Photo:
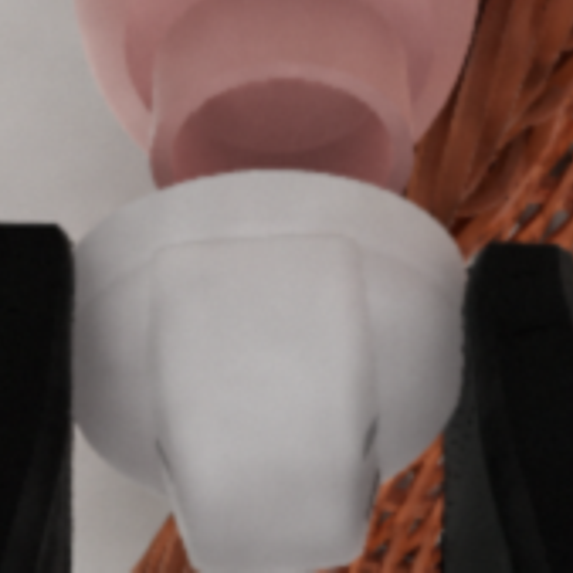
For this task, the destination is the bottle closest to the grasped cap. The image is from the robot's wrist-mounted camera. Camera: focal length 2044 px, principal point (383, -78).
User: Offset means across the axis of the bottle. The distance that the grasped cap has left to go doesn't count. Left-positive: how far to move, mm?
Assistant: -1 mm
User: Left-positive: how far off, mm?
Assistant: 1 mm
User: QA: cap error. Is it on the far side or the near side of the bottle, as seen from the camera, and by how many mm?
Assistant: Far side, 3 mm
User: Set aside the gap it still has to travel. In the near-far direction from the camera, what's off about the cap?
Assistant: It's too far from the camera.
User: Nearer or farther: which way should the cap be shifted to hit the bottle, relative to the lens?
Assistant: Nearer
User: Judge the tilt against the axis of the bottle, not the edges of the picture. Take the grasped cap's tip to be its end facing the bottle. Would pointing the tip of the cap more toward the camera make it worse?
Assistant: Yes
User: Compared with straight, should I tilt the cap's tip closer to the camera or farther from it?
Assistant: Farther from the camera.
